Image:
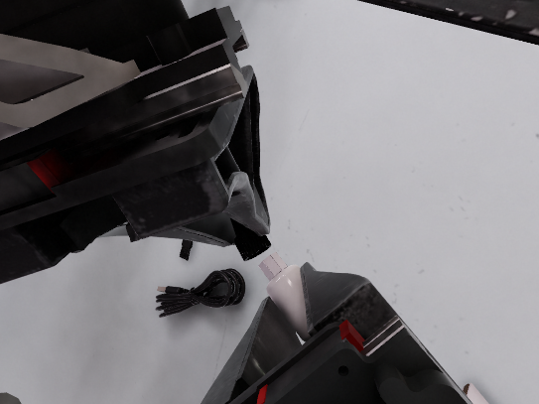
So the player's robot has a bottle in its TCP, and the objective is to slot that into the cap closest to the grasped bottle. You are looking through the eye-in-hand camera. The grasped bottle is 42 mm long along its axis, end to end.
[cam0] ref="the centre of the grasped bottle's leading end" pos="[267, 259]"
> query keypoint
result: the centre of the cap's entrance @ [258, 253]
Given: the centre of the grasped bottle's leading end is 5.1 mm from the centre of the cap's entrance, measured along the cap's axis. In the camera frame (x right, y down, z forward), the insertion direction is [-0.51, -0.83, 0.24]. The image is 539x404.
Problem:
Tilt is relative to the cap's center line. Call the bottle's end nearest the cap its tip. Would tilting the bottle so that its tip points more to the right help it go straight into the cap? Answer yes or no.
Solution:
yes
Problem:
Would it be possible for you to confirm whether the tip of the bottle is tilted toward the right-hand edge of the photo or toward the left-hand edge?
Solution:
It is tilted toward the left-hand edge.
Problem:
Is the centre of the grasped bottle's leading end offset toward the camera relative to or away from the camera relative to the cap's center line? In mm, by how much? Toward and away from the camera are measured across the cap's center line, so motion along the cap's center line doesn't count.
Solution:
Can't tell exactly from this view: somewhere between 6.0 mm toward and 11.0 mm away. A closer look or another angle would help.
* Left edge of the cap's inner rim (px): [246, 260]
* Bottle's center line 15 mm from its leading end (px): [286, 283]
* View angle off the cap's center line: 83°
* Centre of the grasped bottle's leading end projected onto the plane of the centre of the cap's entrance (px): [262, 250]
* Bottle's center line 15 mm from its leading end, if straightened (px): [282, 286]
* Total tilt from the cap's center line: 9°
